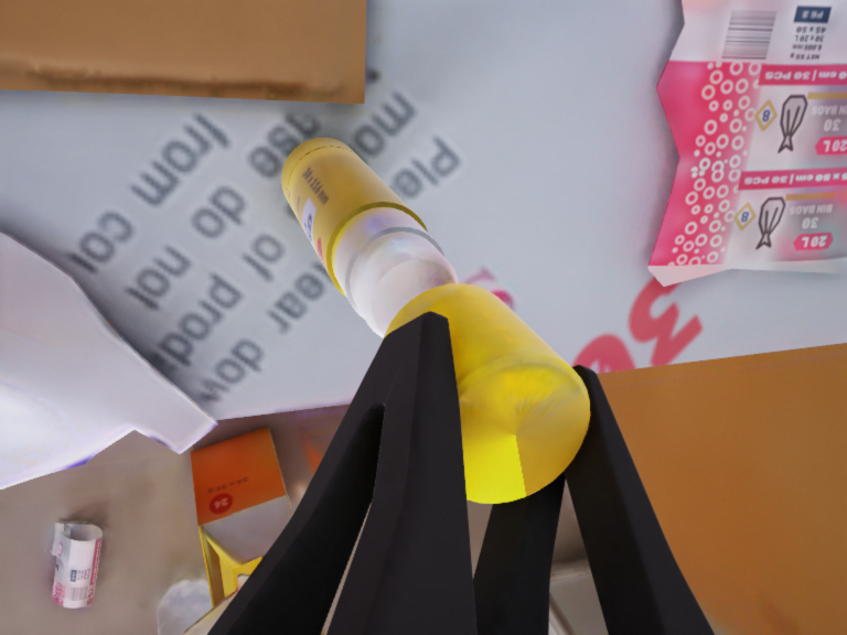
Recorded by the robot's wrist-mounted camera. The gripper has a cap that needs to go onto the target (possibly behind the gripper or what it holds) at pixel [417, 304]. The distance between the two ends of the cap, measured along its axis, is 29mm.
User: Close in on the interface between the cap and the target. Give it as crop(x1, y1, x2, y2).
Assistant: crop(320, 190, 620, 490)
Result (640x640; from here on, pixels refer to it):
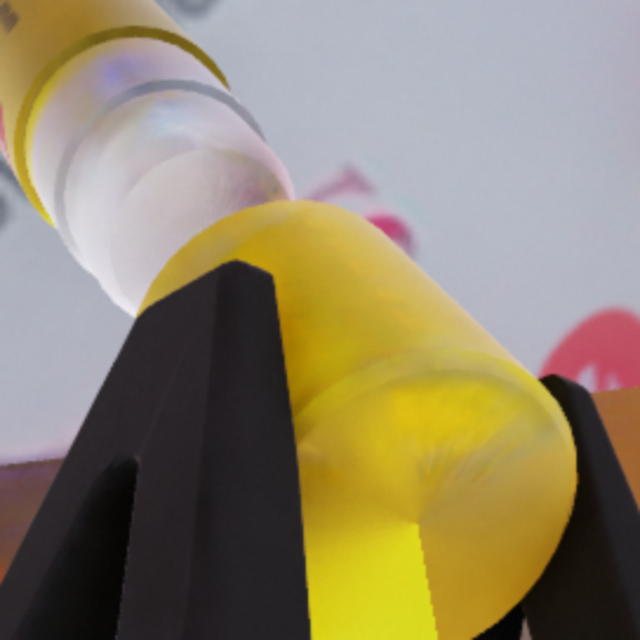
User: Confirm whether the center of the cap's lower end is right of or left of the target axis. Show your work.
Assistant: Leading end at (276, 343), target at (208, 246)
Gap along the axis ≈ 16.8 mm
Pushed straight on, it lands at (216, 264)
Its miss has a component of 8.2 px right
Scale that way ≈ 10.47 px/mm
Offset = 8.2 / 10.47 = 0.8 mm
Answer: Right
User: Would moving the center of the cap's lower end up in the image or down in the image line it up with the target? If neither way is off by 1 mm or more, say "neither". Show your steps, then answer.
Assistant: Leading end at (276, 343), target at (208, 246)
Gap along the axis ≈ 16.8 mm
Pushed straight on, it lands at (216, 264)
Its miss has a component of 19.2 px down in the image
Scale that way ≈ 9.91 px/mm
Offset = 19.2 / 9.91 = 1.9 mm
Answer: Up
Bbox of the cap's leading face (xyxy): [129, 199, 417, 478]
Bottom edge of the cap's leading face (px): (274, 476)
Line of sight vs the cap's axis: 33°
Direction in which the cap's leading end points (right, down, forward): [-0.31, -0.39, 0.87]
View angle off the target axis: 29°
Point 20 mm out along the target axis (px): (280, 340)
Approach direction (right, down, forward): [-0.30, -0.40, 0.87]
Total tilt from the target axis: 1°
